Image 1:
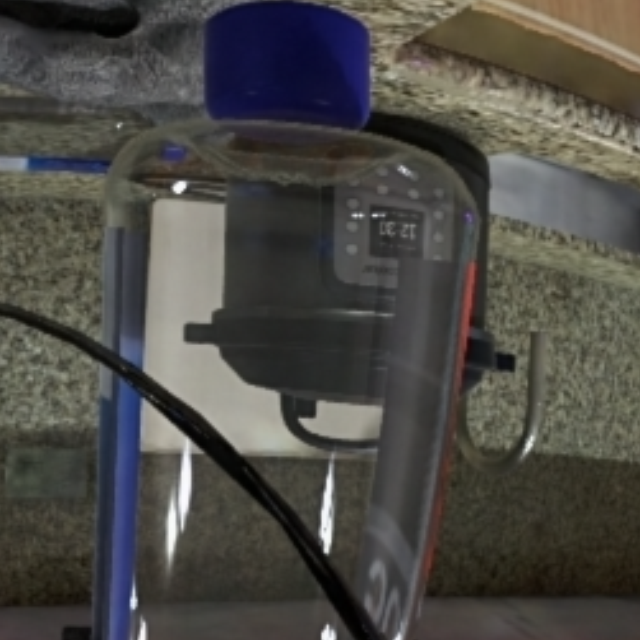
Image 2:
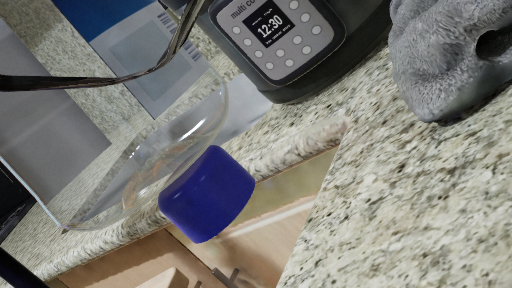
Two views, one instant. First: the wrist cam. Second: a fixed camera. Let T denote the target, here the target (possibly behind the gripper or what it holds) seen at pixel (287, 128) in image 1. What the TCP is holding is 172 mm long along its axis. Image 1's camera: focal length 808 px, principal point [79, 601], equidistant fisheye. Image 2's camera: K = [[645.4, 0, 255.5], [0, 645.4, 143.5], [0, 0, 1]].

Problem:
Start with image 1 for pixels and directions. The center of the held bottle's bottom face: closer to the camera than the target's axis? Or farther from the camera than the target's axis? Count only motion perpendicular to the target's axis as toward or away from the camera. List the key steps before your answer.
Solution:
Image 1: leading end at [289, 141], target at [287, 128]
Image 2: leading end at [166, 175], target at [183, 171]
Let g be the gap along the axis, d the offset away from image 1's camera, and s the offset to the right in image 1
s ≈ 0.4 mm
In image 1 it looks 2.5 mm out along the axis: 0.96 g + 0.29 d = 2.5
In image 2 it looks 4.6 mm across the axis (down is positive): -0.51 d + 0.86 s = 4.6
Solving: g = 5.1 mm, d = -8.3 mm
Answer: closer

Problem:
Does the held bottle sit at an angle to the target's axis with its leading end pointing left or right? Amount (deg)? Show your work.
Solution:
Leading end at [289, 141]
50 mm back along its center line: [271, 414]
If it were straight, that would be at [279, 420]
The difference has a component of 8.8 px left
At about 5.55 px/mm, that's 8.8 / 5.55 = 1.6 mm
Its tail end leans asin(1.6 / 50) = 2° that way, so its leading end points right
Answer: right, 2 degrees

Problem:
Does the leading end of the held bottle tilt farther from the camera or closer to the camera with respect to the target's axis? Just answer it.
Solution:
closer
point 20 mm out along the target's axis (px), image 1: [285, 229]
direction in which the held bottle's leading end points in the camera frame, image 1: [0.02, -0.90, -0.43]
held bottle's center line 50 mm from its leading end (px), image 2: [63, 57]
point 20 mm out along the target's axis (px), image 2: [141, 132]
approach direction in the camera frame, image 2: [0.68, 0.68, 0.29]
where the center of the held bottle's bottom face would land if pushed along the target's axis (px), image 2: [177, 185]
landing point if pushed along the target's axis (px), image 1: [289, 114]
